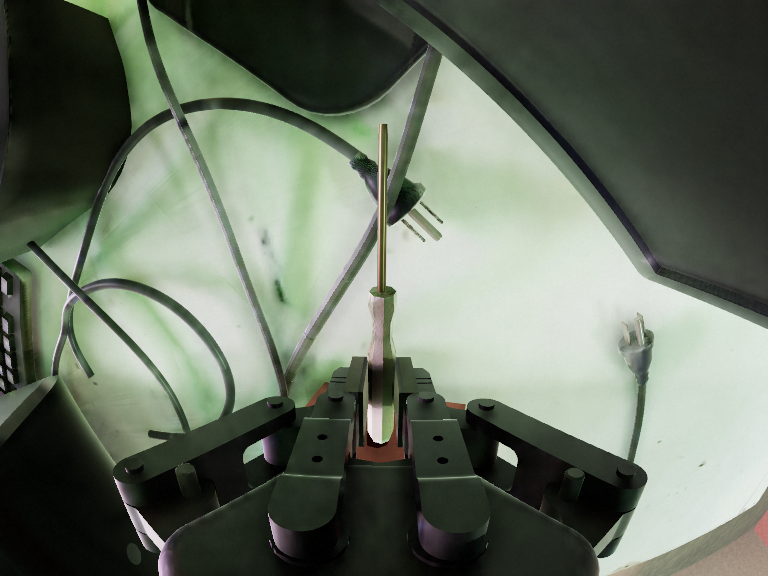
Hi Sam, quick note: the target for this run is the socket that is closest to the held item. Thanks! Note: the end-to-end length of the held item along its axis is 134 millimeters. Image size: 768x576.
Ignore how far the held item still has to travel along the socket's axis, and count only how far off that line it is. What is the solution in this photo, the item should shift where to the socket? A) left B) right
A

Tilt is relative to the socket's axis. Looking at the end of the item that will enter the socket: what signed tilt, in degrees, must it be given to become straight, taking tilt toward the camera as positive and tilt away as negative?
8°

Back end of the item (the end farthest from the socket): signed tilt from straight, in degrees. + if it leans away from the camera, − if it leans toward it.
-8°

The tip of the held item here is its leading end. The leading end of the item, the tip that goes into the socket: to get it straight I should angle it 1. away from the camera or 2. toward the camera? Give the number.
2

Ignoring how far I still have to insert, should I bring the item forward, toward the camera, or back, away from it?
I should bring it back.

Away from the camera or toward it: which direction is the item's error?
Toward the camera.
